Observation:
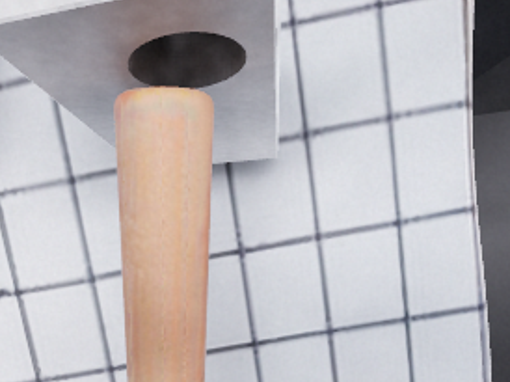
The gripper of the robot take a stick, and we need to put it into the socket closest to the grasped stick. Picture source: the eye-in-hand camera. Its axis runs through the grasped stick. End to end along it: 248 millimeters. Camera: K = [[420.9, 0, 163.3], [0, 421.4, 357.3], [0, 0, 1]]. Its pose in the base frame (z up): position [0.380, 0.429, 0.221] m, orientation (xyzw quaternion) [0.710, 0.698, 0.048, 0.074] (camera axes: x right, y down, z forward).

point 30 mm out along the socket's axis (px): [187, 187]
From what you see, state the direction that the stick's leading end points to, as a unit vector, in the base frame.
[-0.97, 0.02, 0.23]
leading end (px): [163, 92]
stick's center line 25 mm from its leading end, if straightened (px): [165, 190]
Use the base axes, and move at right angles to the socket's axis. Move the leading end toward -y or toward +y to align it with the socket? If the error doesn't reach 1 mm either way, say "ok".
+y
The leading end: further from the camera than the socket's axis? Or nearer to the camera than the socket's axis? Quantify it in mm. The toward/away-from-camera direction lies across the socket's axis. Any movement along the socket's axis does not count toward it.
5 mm further
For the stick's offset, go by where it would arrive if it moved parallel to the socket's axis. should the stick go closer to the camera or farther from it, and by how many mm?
closer to the camera, 5 mm
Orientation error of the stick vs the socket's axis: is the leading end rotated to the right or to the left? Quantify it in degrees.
1° right
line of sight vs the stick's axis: 81°
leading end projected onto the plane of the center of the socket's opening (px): [162, 74]
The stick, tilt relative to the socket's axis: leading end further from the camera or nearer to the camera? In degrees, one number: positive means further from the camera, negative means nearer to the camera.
-13
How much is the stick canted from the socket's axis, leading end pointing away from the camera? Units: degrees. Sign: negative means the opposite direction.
-13
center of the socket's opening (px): [186, 64]
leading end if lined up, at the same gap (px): [186, 83]
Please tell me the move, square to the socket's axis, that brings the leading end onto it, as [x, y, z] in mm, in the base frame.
[0.0, 6.2, 4.6]
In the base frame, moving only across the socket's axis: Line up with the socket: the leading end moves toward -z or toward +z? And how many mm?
5 mm +z
